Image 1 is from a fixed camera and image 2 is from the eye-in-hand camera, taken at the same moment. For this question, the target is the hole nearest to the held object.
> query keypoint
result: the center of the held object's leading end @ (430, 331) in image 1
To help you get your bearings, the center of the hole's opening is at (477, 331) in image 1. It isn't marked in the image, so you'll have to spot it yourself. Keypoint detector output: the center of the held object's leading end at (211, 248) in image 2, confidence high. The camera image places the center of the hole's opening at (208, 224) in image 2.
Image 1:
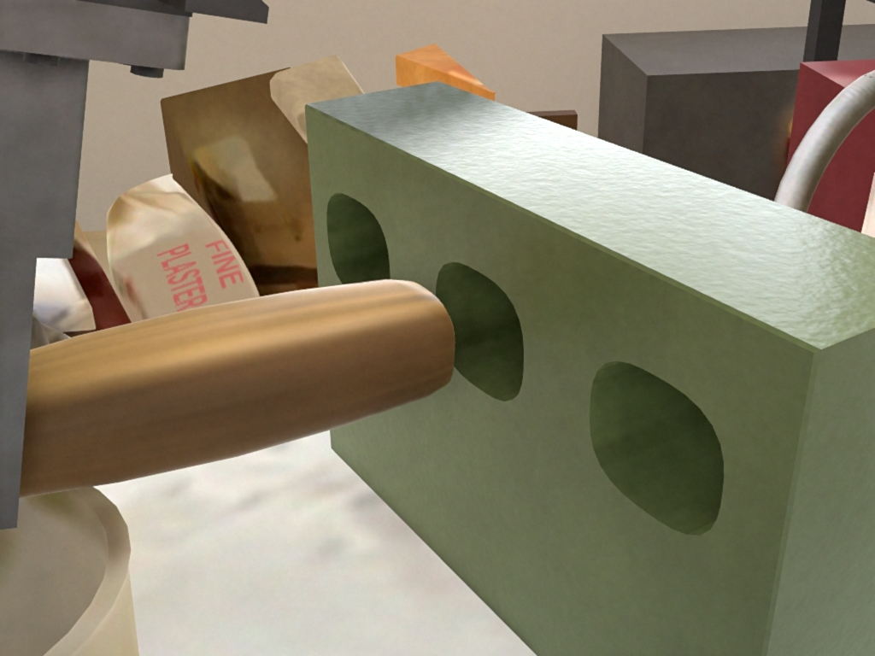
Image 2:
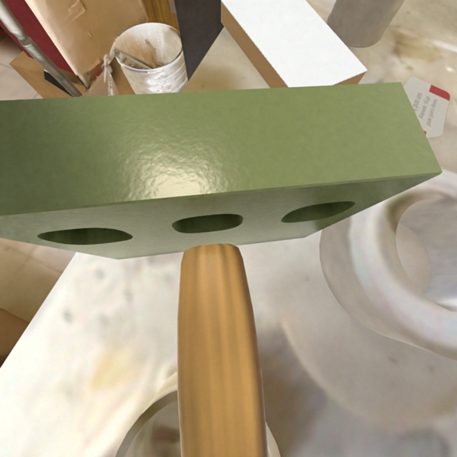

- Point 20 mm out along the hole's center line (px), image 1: (393, 357)
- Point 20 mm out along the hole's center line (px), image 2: (213, 269)
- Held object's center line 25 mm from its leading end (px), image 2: (216, 312)
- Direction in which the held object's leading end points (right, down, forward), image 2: [-0.10, -0.95, 0.31]
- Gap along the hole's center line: 1.14 cm
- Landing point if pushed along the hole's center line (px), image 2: (208, 222)
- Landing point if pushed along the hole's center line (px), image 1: (478, 317)
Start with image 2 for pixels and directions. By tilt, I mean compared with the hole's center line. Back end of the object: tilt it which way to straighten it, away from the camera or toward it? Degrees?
Away from the camera, 3.3°
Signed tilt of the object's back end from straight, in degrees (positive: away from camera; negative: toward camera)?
-3.3°
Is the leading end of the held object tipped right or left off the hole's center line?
Right
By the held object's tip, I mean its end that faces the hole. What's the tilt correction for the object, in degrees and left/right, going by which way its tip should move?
2.0° left
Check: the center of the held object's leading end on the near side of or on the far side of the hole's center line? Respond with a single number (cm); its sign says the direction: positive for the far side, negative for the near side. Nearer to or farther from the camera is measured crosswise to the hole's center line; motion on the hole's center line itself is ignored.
-0.33
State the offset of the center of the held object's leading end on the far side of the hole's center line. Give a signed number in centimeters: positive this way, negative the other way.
-0.33
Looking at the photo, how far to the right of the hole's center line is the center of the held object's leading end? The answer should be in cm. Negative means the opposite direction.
0.02
